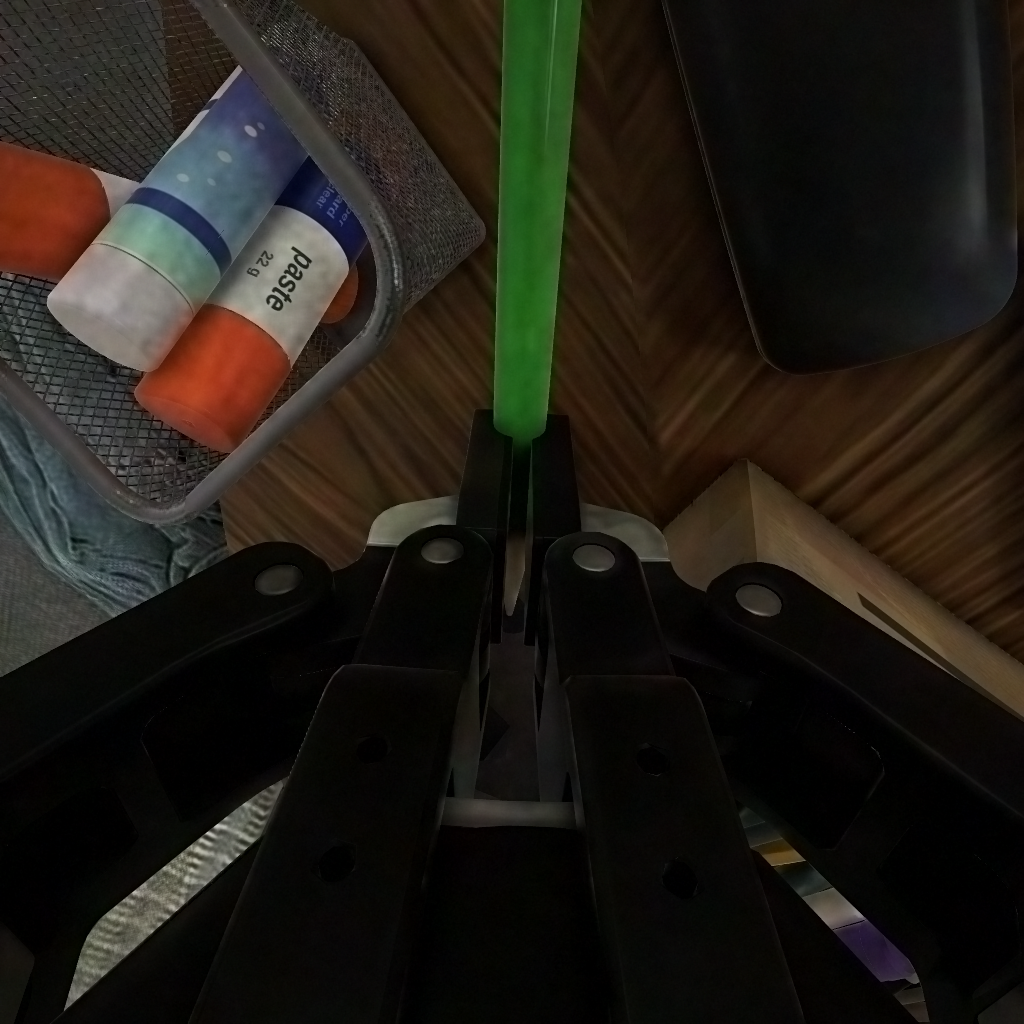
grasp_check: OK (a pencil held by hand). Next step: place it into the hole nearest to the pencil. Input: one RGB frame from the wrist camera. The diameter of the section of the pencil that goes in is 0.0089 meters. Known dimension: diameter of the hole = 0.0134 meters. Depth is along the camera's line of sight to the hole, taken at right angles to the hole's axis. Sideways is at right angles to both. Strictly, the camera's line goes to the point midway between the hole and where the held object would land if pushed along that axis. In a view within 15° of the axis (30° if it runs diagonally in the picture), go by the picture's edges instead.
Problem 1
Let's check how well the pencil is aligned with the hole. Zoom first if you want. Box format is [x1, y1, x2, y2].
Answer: [460, 470, 660, 670]
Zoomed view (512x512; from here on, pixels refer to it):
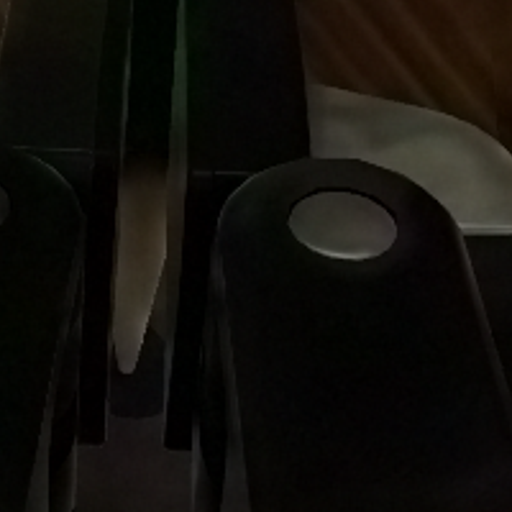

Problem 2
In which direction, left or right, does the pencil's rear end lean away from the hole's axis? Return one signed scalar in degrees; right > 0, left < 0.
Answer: -22

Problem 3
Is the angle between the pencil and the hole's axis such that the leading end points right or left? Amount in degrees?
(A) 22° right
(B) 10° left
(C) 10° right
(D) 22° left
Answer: A

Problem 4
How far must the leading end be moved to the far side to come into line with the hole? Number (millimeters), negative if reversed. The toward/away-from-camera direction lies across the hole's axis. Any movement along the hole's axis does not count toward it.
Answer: 4

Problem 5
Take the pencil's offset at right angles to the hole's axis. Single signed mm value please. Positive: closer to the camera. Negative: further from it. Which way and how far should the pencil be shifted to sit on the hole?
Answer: -4

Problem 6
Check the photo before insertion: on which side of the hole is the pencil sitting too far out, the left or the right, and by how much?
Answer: The right, 2 mm
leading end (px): [126, 368]
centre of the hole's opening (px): [108, 355]
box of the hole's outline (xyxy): [35, 295, 179, 418]
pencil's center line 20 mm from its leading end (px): [137, 171]
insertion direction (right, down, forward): [-0.43, 0.73, 0.52]
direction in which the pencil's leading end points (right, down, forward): [-0.04, 0.82, 0.57]
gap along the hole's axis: 3 mm
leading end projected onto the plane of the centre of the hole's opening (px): [111, 390]
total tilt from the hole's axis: 23°
